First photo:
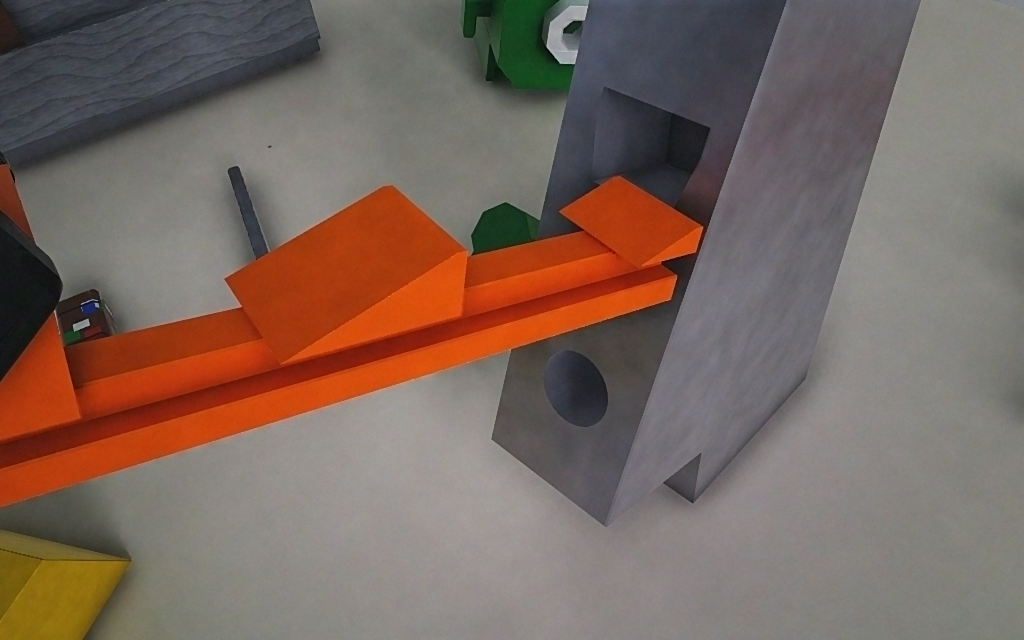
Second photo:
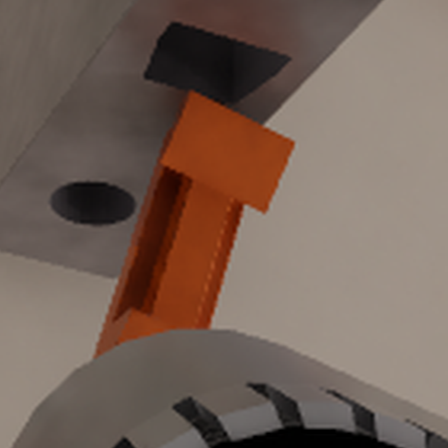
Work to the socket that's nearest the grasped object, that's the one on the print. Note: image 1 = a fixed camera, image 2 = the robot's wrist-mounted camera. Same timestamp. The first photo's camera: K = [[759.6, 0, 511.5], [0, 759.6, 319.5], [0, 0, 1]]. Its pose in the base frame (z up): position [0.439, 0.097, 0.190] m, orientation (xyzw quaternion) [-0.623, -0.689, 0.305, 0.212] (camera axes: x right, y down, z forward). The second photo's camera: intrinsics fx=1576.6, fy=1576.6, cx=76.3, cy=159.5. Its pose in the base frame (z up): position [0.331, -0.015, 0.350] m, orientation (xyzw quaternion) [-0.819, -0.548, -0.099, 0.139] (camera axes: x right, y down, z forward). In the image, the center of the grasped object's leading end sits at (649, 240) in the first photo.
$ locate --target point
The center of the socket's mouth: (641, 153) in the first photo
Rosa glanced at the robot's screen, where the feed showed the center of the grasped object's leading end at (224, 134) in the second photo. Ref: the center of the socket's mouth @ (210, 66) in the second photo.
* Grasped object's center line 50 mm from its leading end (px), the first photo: (383, 305)
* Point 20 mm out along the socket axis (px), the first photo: (570, 169)
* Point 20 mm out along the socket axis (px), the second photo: (208, 168)
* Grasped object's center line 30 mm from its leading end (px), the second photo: (179, 283)
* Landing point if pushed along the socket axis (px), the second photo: (224, 114)
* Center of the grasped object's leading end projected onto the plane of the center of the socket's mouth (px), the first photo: (662, 235)
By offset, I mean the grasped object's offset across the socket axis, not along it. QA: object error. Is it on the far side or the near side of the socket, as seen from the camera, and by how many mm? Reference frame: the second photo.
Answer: Far side, 14.3 mm
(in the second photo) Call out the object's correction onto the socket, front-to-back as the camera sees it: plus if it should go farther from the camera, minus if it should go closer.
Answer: -14.3 mm
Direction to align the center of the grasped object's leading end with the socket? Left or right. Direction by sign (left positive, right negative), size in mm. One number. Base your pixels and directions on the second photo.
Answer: 2.5
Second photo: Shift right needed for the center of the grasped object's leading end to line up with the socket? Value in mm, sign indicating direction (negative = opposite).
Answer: -2.5
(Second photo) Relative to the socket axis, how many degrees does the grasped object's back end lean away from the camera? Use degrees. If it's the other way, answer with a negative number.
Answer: -1
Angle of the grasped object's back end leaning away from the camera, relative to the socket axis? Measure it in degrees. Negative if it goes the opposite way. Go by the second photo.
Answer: -1
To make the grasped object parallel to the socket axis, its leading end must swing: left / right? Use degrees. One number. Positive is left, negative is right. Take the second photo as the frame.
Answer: 13
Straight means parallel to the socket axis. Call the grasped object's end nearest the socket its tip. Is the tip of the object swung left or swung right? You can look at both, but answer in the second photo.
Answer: It's swung right.
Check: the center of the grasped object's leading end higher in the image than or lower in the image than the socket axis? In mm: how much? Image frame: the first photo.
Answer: Lower, 14.5 mm
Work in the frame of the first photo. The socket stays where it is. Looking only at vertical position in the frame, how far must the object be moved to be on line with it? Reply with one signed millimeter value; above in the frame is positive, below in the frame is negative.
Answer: +14.5 mm
